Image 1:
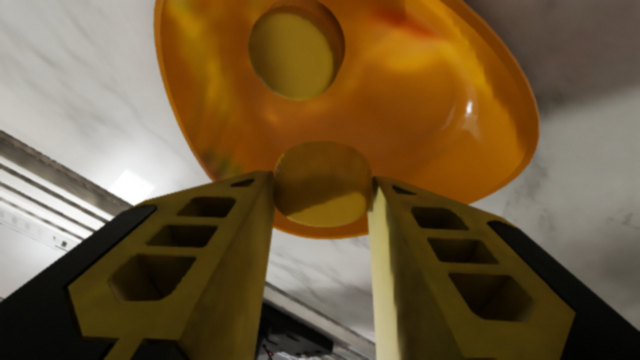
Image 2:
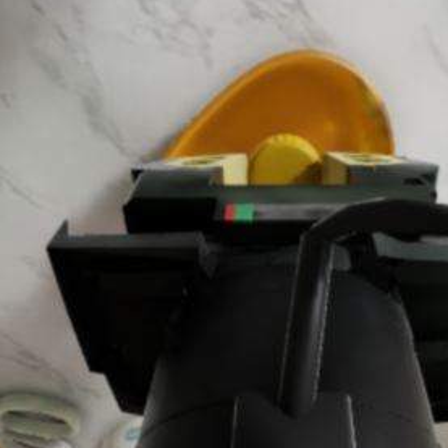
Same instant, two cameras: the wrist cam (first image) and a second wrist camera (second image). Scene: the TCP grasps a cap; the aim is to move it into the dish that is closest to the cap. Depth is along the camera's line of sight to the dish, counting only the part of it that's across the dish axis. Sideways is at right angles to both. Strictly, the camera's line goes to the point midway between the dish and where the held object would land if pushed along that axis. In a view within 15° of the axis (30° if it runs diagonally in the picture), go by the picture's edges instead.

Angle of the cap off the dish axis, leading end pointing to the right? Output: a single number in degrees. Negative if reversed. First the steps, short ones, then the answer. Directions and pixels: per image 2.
Leading end at (284, 170)
10 mm back along its center line: (284, 177)
If it were straight, that would be at (289, 180)
The difference has a component of 3.0 px to the left
At about 2.56 px/mm, that's 3.0 / 2.56 = 1.2 mm
Its tail end leans asin(1.2 / 10) = 7° that way, so its leading end points to the right
=> 7
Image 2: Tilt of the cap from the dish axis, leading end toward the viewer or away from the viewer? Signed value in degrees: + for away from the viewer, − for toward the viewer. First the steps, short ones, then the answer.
Leading end at (284, 170)
10 mm back along its center line: (284, 177)
If it were straight, that would be at (289, 180)
The difference has a component of 4.6 px toward the viewer
At about 2.27 px/mm, that's 4.6 / 2.27 = 2.0 mm
Its tail end leans asin(2.0 / 10) = 12° that way, so its leading end points away from the viewer
=> 12
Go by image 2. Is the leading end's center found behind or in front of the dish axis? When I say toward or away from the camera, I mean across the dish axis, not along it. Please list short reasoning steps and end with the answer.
Image 2: leading end at (284, 170), dish at (283, 182)
Image 1: leading end at (323, 173), dish at (325, 140)
Let g be the gap along the axis, d the offset away from image 2's camera, and s the offset to the right in image 2
s ≈ 2.3 mm
In image 2 it looks -4.4 mm out along the axis: 0.47 g + 0.89 d - 0.01 s = -4.4
In image 1 it looks 10.0 mm out along the axis: 0.63 g - 0.65 d + 0.43 s = 10.0
Solving: g = 6.0 mm, d = -8.1 mm
=> In front
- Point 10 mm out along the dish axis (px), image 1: (318, 161)
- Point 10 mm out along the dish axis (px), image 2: (288, 193)
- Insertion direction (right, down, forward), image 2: [-0.16, -0.44, 0.88]
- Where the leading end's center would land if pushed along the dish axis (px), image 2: (281, 164)
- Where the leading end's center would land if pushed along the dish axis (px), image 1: (327, 160)
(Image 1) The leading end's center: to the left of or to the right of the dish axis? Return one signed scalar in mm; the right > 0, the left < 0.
2.3
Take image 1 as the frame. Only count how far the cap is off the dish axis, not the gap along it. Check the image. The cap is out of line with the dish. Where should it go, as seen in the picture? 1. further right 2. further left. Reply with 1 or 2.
2
